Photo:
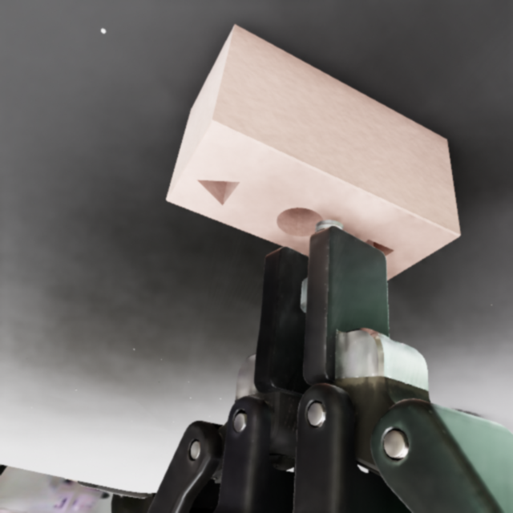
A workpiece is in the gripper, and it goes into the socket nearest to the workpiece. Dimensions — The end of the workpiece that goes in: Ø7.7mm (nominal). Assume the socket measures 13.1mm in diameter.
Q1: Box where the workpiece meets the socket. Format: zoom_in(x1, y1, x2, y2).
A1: zoom_in(200, 100, 410, 310)
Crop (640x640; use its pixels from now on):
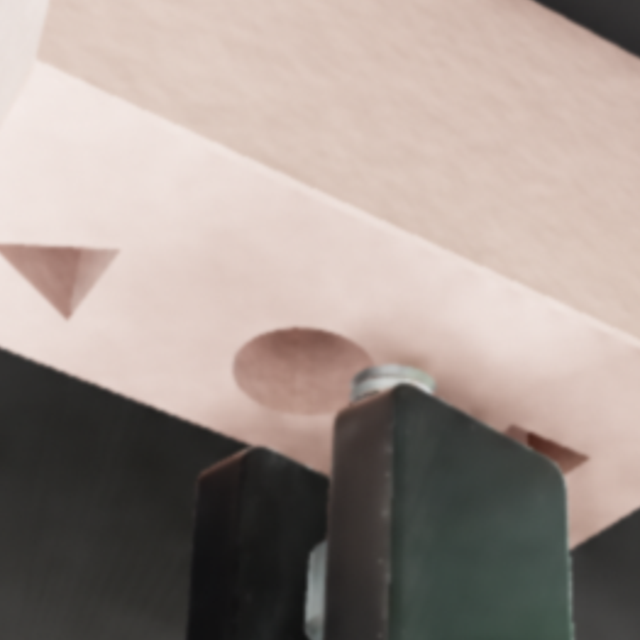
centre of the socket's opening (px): (303, 373)
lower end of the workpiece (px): (393, 386)
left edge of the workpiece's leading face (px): (350, 384)
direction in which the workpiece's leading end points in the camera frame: [0.11, -0.90, 0.43]
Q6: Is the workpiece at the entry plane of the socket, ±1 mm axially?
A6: yes
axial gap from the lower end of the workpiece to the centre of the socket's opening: 1 mm
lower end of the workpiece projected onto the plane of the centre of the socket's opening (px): (393, 380)
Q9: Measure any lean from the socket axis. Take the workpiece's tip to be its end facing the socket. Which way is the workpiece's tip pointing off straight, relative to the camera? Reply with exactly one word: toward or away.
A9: toward
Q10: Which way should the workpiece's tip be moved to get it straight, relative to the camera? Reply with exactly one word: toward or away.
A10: away
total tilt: 7 degrees
